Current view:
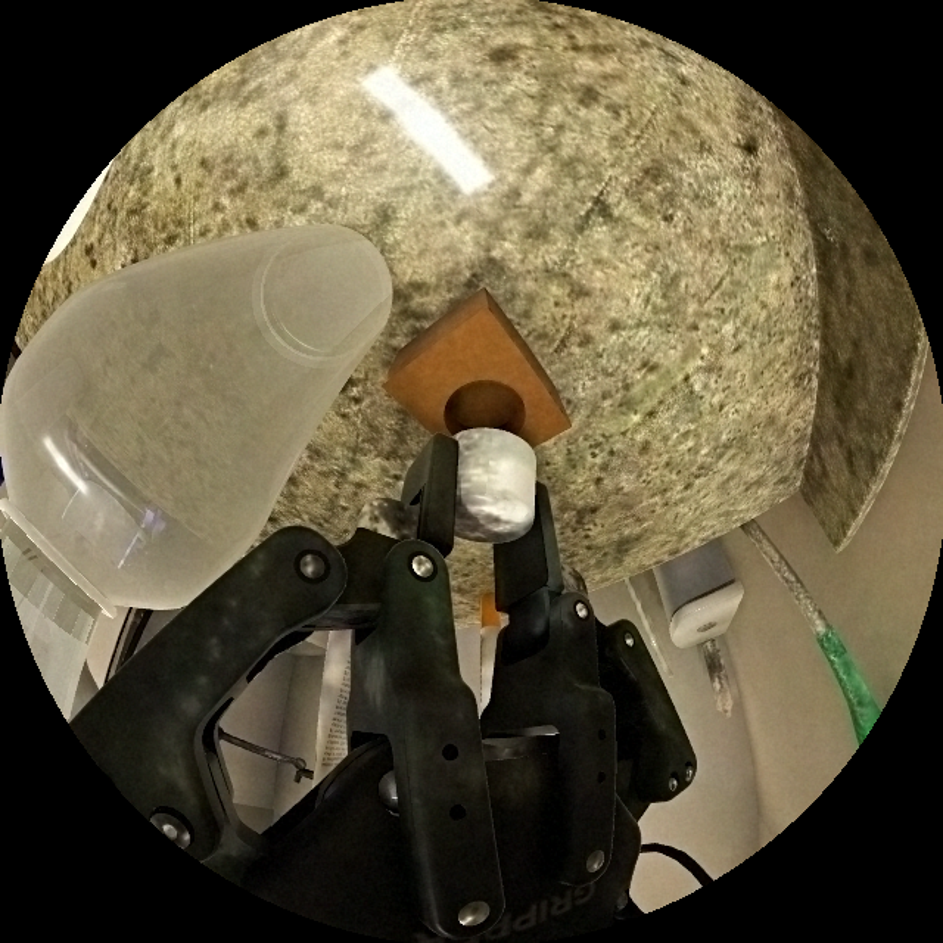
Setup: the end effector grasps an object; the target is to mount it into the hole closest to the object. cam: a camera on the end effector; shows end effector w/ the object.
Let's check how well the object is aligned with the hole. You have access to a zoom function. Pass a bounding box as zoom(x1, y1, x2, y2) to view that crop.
zoom(360, 280, 650, 570)
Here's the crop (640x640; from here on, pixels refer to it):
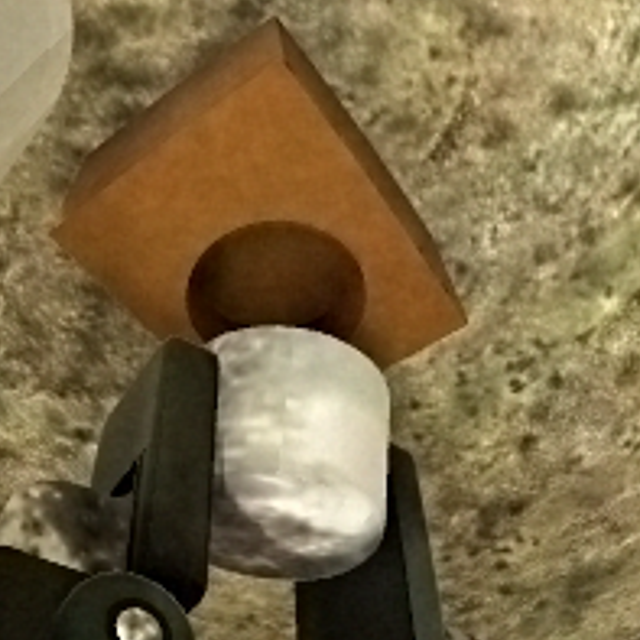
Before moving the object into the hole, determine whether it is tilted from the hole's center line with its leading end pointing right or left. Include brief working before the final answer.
Leading end at (285, 396)
20 mm back along its center line: (268, 525)
If it were straight, that would be at (292, 507)
The difference has a component of 25.0 px left
At about 8.28 px/mm, that's 25.0 / 8.28 = 3.0 mm
Its tail end leans asin(3.0 / 20) = 9° that way, so its leading end points right
Answer: right
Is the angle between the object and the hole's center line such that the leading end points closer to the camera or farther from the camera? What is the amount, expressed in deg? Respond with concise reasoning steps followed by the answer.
Leading end at (285, 396)
20 mm back along its center line: (268, 525)
If it were straight, that would be at (292, 507)
The difference has a component of 20.8 px farther from the camera
At about 5.25 px/mm, that's 20.8 / 5.25 = 4.0 mm
Its tail end leans asin(4.0 / 20) = 12° that way, so its leading end points closer to the camera
Answer: closer, 12°
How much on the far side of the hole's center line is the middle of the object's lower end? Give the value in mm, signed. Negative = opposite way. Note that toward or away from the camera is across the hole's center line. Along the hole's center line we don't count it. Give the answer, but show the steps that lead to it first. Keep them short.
Leading end at (285, 396), hole at (276, 300)
Gap along the axis ≈ 29.9 mm
Pushed straight in, it lands at (277, 282)
Its miss has a component of 18.7 px closer to the camera
Scale that way ≈ 4.87 px/mm
Offset = 18.7 / 4.87 = 3.8 mm
Answer: -3.8
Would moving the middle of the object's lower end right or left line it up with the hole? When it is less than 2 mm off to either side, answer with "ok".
ok
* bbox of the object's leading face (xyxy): [183, 326, 388, 453]
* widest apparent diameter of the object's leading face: 206 px
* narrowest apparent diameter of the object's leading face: 125 px
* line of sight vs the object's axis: 53°
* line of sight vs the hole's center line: 33°
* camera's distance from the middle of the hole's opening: 12.6 cm
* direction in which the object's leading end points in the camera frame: [0.13, -0.81, 0.57]
